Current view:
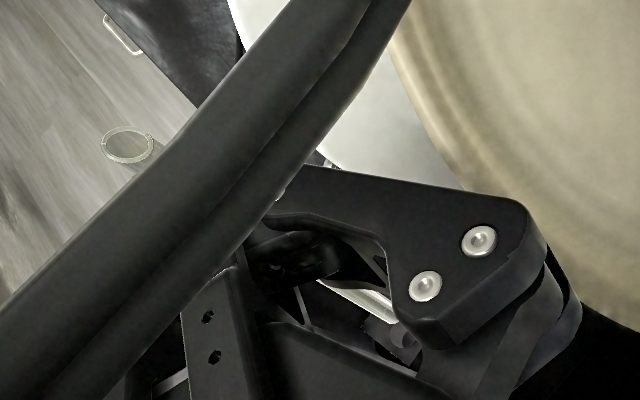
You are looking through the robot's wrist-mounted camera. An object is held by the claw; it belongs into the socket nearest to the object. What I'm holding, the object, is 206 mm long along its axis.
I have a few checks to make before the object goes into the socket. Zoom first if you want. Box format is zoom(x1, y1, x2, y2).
zoom(350, 270, 450, 370)
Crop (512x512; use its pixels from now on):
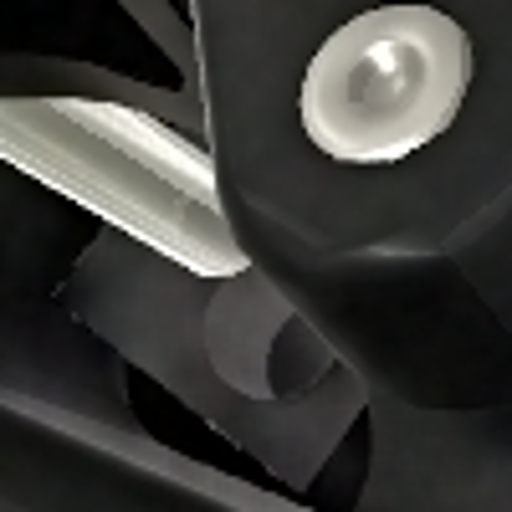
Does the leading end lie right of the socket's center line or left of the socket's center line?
Left
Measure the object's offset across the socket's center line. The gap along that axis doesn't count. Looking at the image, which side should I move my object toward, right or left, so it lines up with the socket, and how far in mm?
Right, 2.5 mm
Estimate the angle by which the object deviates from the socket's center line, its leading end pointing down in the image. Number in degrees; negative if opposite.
-1
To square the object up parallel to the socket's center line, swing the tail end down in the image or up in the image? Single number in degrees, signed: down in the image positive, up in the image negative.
-1
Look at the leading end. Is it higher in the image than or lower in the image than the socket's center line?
Higher
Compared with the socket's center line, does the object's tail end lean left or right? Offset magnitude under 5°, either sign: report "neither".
neither
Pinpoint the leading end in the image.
[220, 226]
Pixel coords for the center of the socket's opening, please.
[273, 328]
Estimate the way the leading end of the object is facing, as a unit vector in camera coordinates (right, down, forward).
[0.41, 0.35, 0.84]
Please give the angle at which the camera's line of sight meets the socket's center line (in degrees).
21
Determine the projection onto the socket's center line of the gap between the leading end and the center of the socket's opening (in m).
0.0076
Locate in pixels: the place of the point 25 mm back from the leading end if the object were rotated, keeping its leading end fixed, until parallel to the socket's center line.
[132, 167]
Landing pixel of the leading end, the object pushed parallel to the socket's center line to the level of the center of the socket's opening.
[244, 242]
